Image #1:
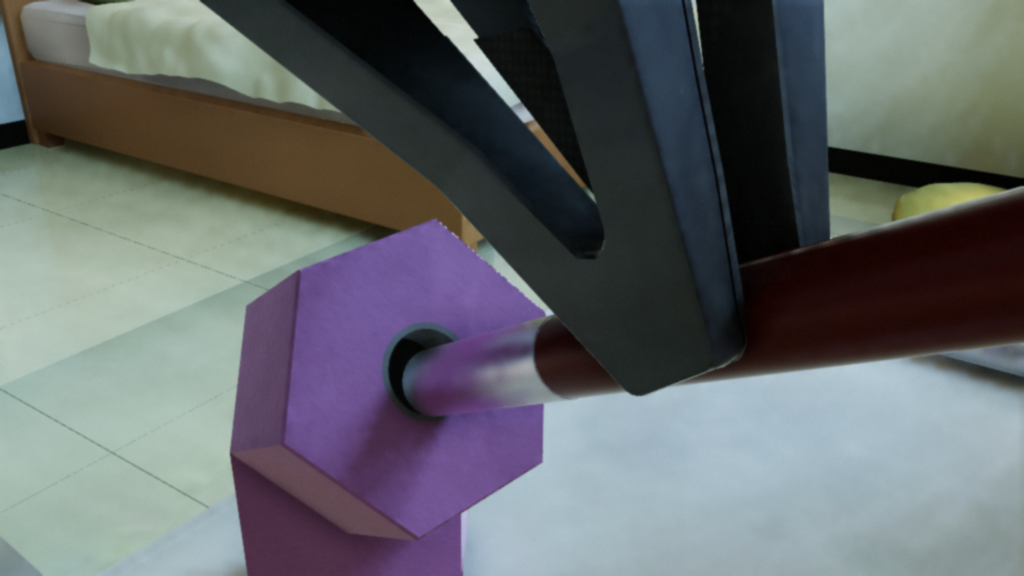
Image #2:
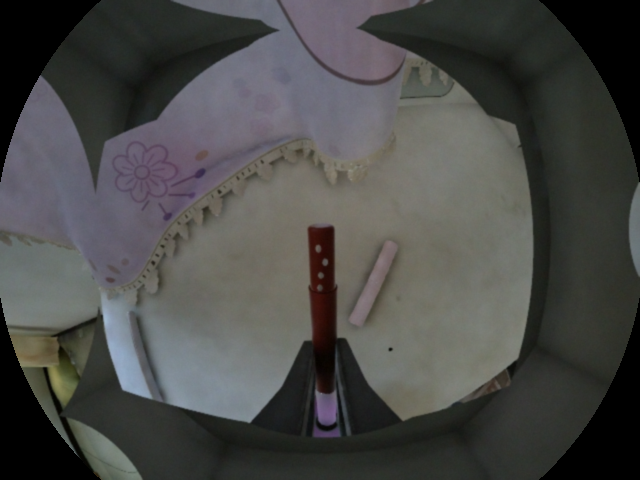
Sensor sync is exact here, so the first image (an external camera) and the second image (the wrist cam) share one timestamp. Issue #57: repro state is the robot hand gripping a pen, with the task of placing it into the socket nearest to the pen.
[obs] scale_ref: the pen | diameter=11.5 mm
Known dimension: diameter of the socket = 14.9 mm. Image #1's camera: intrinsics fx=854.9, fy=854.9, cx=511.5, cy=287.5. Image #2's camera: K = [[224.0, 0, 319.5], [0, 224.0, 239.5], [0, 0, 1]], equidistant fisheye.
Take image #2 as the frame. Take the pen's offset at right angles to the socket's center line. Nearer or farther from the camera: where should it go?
nearer
